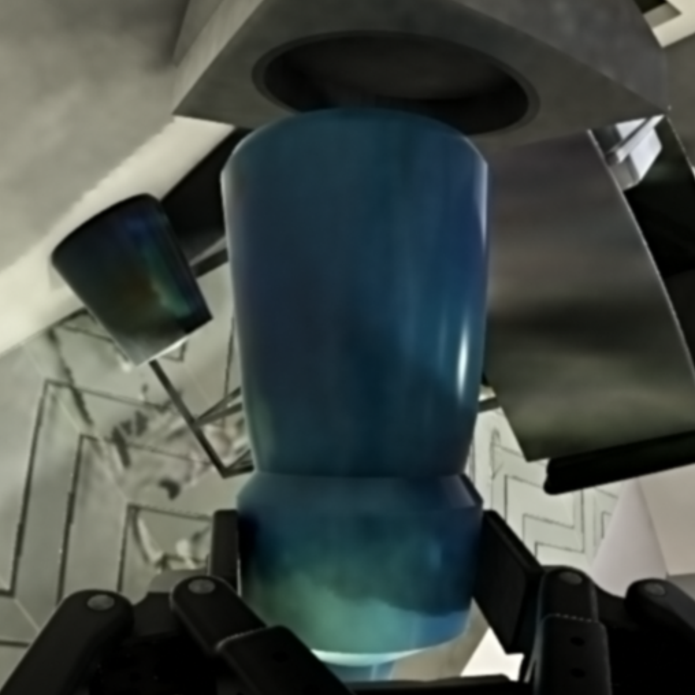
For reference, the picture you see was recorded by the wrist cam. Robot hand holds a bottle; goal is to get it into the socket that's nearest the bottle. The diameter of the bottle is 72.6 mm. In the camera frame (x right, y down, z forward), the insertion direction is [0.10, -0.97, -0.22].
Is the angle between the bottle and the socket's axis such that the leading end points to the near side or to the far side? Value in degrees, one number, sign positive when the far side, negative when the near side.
+8

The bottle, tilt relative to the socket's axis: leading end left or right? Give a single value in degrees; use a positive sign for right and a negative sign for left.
-7

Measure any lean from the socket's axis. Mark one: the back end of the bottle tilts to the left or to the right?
right
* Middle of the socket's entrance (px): (395, 94)
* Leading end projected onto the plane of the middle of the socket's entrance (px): (361, 91)
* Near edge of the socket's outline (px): (403, 37)
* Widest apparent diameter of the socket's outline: 267 px
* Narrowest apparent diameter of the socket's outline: 96 px

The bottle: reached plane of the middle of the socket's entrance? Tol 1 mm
No
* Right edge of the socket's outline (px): (525, 114)
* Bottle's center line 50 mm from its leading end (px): (360, 342)
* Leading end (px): (355, 163)

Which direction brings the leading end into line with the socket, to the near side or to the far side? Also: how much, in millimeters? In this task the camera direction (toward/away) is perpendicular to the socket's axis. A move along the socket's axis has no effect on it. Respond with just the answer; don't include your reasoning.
Near side, 0.2 mm
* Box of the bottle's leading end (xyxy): [229, 106, 480, 204]
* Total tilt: 10 degrees
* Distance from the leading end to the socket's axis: 9.4 mm
